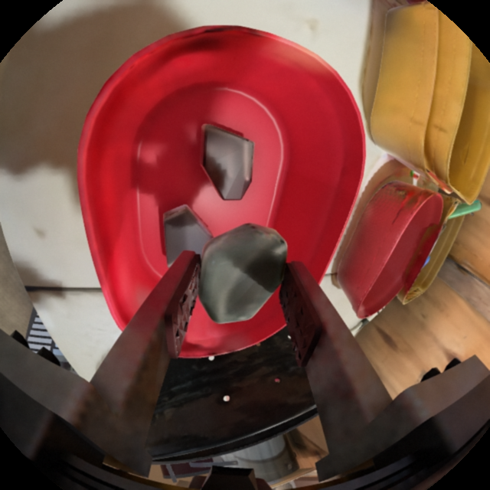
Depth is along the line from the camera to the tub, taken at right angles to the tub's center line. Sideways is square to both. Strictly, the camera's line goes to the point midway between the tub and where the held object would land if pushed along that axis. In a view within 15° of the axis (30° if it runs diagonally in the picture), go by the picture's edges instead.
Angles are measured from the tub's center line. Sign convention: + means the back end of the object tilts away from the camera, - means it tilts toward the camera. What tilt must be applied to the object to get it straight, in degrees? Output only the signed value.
+8.9

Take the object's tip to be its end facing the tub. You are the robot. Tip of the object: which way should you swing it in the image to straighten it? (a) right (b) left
b

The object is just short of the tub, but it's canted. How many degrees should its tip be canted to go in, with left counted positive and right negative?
+4.4°

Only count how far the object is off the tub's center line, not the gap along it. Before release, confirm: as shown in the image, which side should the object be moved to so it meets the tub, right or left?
Right

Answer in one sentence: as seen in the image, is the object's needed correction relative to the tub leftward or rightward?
Its needed correction is rightward.

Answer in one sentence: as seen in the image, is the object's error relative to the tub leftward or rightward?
Its error is leftward.
